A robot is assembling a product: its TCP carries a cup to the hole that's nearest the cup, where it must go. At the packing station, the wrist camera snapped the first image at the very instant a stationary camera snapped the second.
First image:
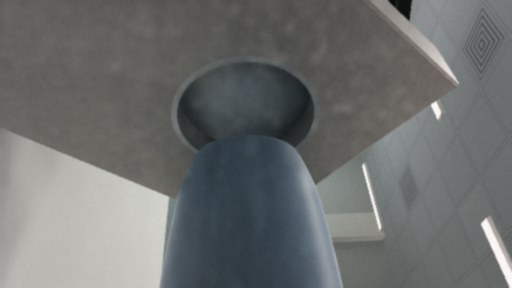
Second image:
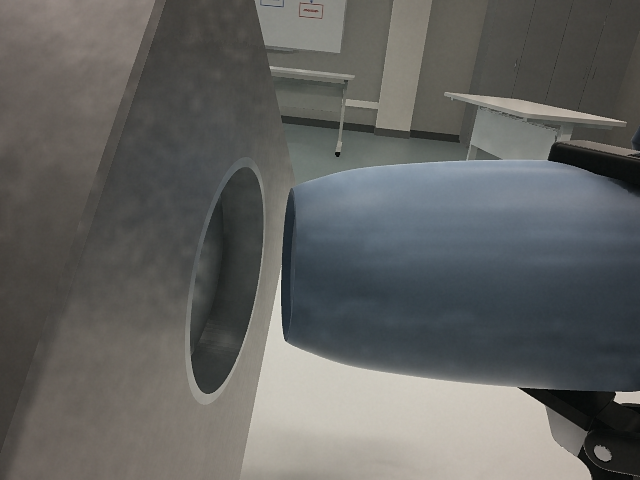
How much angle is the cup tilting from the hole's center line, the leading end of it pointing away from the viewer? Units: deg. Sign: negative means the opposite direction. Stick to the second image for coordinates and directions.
-14
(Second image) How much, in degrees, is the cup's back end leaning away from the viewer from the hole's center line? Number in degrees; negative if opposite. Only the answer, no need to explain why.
+14
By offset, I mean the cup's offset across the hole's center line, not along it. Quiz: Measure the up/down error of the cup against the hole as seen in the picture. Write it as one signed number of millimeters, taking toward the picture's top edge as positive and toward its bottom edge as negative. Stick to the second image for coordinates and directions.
+6 mm
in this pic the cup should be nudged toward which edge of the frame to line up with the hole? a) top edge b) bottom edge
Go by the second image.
b
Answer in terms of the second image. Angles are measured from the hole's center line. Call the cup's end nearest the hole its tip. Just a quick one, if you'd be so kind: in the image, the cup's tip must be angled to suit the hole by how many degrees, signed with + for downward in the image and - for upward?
-7°
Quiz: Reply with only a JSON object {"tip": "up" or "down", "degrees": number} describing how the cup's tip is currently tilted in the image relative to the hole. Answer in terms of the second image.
{"tip": "down", "degrees": 7}
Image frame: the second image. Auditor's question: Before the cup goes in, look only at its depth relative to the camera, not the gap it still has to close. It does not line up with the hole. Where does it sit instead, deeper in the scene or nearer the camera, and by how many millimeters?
Deeper in the scene, 13 mm
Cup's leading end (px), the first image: (246, 159)
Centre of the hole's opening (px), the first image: (246, 119)
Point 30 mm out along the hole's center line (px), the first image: (248, 169)
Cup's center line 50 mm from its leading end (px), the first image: (250, 271)
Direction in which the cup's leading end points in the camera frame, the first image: [-0.04, -0.88, 0.48]
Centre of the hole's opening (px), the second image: (234, 278)
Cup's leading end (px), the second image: (286, 263)
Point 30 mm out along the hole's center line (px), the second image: (341, 294)
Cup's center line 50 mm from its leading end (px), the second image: (441, 269)
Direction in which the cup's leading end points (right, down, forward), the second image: [-0.99, -0.04, -0.16]
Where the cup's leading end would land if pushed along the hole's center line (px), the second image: (249, 258)
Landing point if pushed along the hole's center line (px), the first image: (246, 141)
